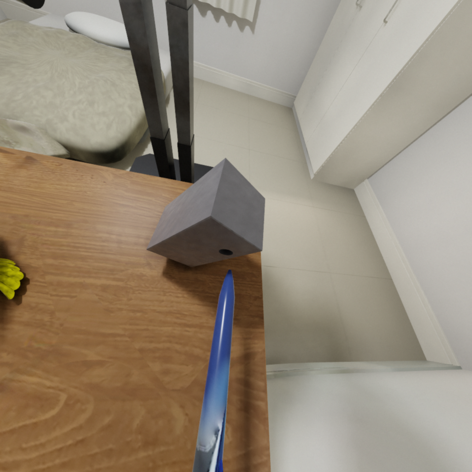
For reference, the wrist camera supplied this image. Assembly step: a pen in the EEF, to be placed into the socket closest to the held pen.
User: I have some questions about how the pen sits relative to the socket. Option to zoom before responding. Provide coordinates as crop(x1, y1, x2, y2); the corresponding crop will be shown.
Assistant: crop(180, 230, 280, 330)
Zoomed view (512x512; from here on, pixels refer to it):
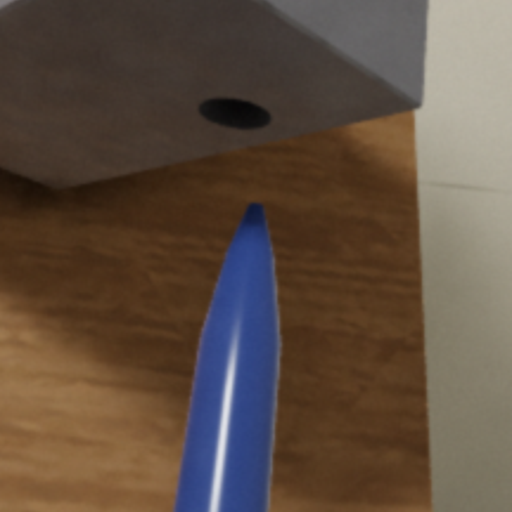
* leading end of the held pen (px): [255, 206]
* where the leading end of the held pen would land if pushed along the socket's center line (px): [270, 112]
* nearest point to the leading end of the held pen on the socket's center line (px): [218, 206]
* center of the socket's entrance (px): [234, 114]
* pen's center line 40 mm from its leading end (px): [222, 499]
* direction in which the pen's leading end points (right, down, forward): [0.08, -0.76, 0.65]
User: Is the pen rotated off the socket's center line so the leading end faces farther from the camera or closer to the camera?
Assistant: farther
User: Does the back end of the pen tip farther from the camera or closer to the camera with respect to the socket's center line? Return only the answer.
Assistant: closer
